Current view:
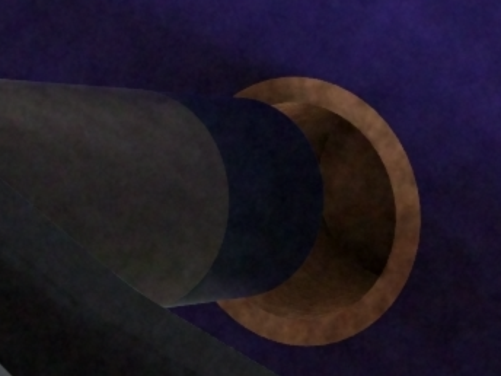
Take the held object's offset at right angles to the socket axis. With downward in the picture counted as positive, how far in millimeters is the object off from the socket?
-3 mm

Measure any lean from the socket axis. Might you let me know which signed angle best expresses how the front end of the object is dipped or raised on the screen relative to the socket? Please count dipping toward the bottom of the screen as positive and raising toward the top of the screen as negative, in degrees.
+5°

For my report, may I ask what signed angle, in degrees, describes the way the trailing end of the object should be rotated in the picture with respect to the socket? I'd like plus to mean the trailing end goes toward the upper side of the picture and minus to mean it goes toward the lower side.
-5°

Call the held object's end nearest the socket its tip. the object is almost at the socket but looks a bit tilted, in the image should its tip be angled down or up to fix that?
its tip should be angled up.

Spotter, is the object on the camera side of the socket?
Yes

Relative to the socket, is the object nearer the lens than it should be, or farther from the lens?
Nearer

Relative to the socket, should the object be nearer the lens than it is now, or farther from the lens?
Farther
